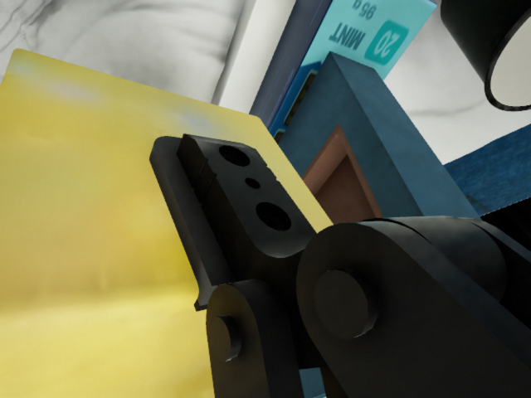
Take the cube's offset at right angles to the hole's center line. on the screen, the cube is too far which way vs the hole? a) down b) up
a
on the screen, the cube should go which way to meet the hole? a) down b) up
b
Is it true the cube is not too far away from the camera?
Yes
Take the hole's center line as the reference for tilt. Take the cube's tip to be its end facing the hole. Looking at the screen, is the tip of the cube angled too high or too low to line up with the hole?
Too high
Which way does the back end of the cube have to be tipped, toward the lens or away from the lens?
Away from the lens
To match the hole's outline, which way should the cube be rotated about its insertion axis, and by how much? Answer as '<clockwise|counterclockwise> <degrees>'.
clockwise 9
